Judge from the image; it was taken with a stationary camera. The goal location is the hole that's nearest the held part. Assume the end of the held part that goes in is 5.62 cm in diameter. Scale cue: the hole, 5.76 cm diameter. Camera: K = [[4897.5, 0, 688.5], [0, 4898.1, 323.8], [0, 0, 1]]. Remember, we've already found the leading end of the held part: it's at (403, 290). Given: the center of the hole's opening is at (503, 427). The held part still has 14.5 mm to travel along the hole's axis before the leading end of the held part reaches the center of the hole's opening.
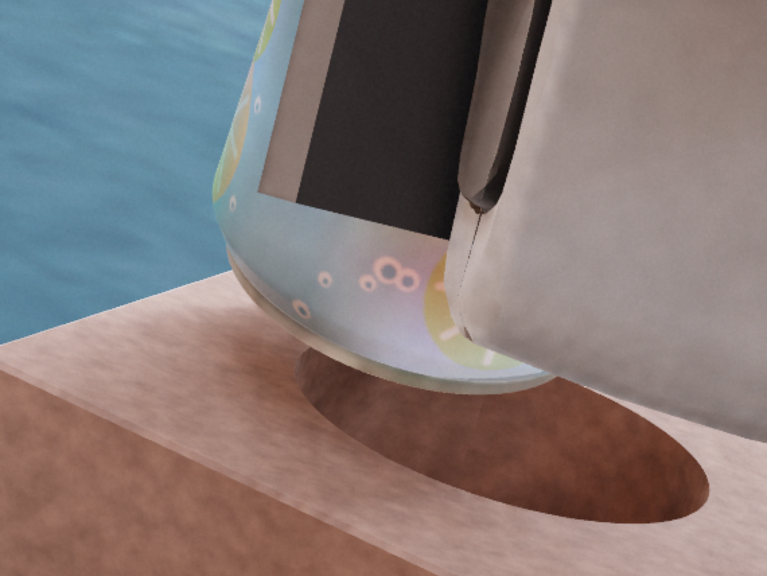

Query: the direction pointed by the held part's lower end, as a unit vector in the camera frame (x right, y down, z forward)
[-0.32, 0.82, 0.47]

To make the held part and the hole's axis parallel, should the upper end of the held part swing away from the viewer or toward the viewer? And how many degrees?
11.6° away

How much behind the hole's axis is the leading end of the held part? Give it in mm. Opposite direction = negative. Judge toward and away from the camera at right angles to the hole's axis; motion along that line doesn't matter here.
-3

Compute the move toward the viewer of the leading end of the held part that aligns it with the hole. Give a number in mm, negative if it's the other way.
-3

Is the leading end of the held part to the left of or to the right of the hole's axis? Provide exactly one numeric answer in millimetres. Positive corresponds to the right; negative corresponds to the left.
-18

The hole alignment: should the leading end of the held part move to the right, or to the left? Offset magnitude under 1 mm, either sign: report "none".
Right

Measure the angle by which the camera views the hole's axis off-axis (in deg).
71.5

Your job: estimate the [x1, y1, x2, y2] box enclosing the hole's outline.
[294, 336, 709, 523]

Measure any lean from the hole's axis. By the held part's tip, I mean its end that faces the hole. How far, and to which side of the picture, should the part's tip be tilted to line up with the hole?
1.8° to the right

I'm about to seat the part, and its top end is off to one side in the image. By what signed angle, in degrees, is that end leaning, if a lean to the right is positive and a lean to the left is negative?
1.8°

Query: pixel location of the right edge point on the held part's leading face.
(582, 353)

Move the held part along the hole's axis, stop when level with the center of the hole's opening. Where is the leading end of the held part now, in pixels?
(371, 391)

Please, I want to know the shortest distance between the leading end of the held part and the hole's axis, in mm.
18
